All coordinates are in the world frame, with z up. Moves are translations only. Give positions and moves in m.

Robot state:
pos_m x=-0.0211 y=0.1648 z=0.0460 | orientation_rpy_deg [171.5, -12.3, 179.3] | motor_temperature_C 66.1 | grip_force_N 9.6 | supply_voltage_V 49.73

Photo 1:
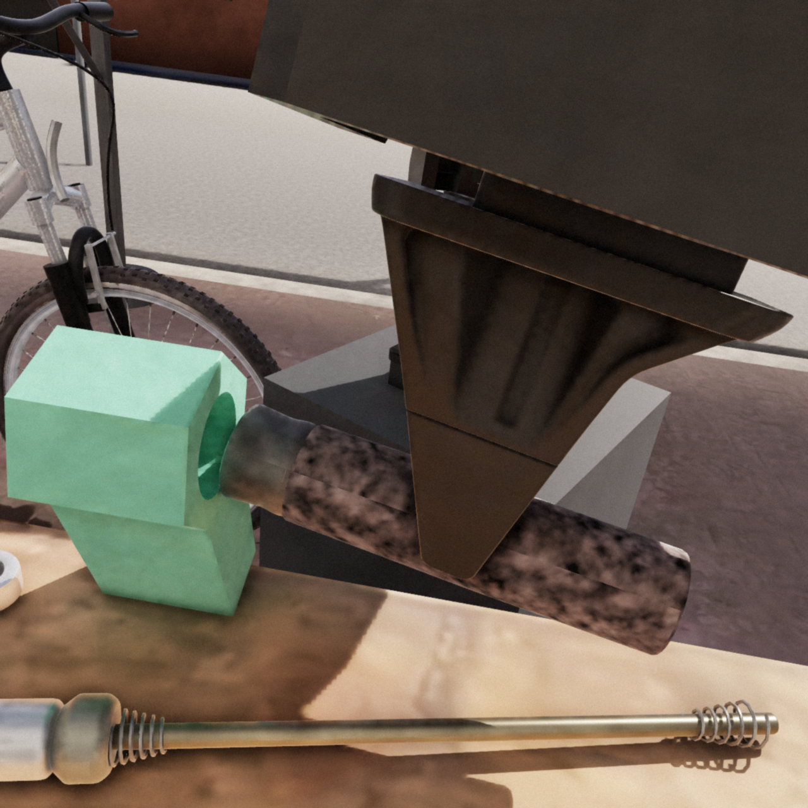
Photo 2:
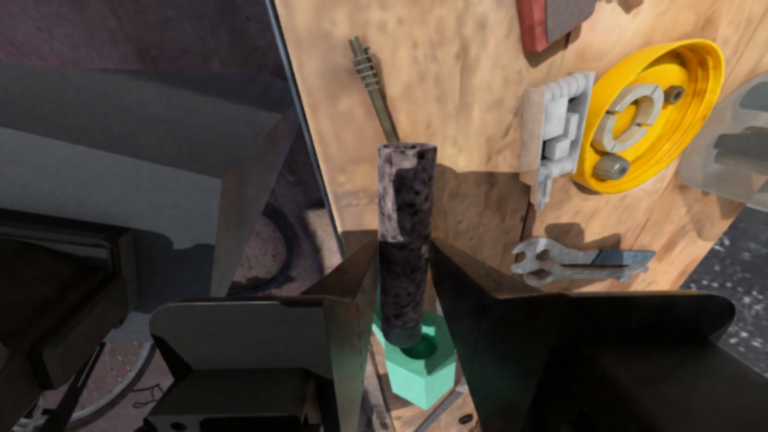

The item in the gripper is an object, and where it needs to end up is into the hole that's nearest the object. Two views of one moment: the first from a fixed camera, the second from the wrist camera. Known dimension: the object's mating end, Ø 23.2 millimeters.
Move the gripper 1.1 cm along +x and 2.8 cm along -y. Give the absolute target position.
x=-0.0101 y=0.1368 z=0.0460

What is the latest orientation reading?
[171.5, -12.3, 179.3]
